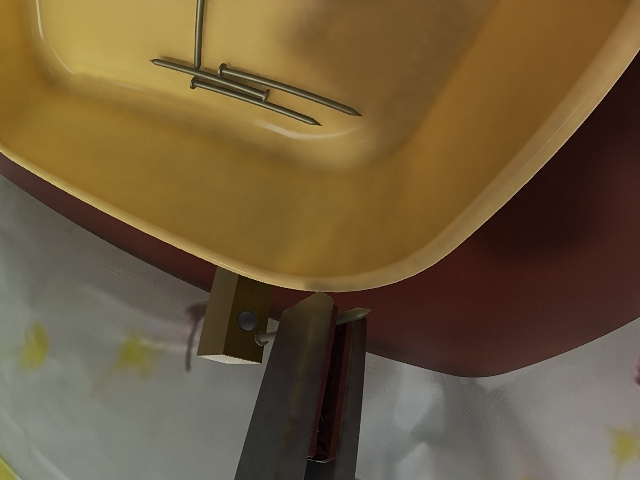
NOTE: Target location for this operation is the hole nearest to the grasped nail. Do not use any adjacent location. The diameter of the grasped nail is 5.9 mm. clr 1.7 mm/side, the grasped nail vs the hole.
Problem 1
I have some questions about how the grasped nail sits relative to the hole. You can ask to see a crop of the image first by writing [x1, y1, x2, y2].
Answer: [190, 310, 290, 410]
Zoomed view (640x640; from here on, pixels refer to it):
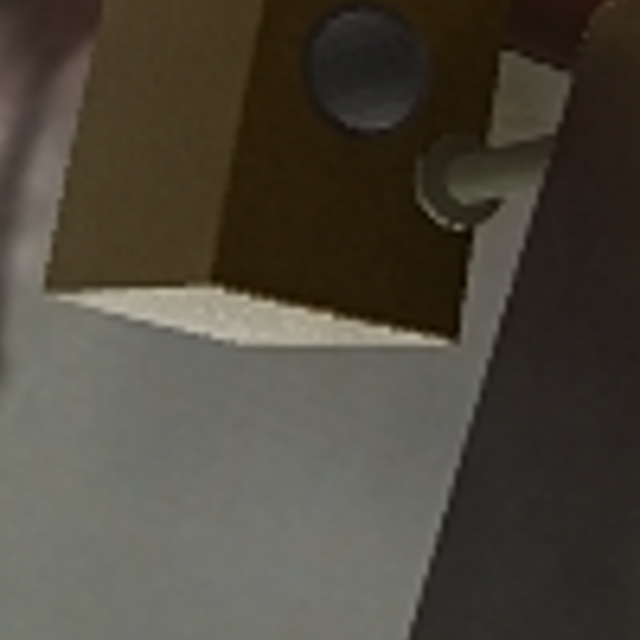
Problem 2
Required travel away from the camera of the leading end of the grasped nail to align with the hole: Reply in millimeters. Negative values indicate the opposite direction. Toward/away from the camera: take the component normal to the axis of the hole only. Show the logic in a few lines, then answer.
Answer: Leading end at (457, 181), hole at (366, 70)
Gap along the axis ≈ 26.2 mm
Pushed straight in, it lands at (304, 207)
Its miss has a component of 96.5 px nearer to the camera
Scale that way ≈ 11.94 px/mm
Offset = 96.5 / 11.94 = 8.1 mm
=> 8.1
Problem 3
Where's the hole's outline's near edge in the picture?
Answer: (312, 82)
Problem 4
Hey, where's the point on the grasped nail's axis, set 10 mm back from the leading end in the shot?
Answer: (532, 164)
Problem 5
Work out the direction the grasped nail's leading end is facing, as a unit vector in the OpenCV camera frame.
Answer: [-0.60, 0.38, 0.71]
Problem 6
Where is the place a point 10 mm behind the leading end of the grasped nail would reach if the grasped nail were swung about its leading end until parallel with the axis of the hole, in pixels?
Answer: (532, 167)
